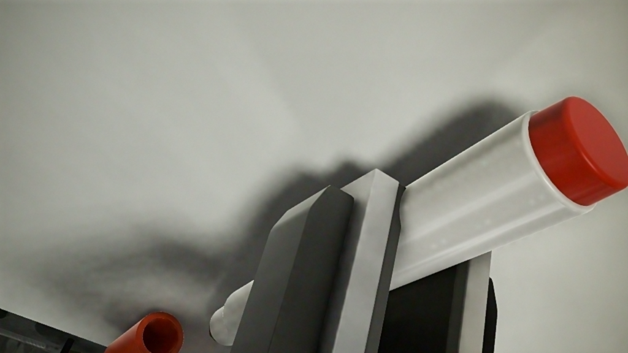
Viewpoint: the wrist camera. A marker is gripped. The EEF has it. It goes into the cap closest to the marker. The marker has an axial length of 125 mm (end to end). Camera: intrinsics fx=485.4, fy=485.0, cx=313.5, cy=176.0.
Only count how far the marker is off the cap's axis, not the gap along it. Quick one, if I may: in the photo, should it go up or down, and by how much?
Up, 6.9 mm

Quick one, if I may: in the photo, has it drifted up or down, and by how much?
Down, 6.9 mm

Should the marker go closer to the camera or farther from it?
Closer

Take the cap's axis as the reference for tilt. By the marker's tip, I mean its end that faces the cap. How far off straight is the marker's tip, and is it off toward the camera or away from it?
7°, away from the camera

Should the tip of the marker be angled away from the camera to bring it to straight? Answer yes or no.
no
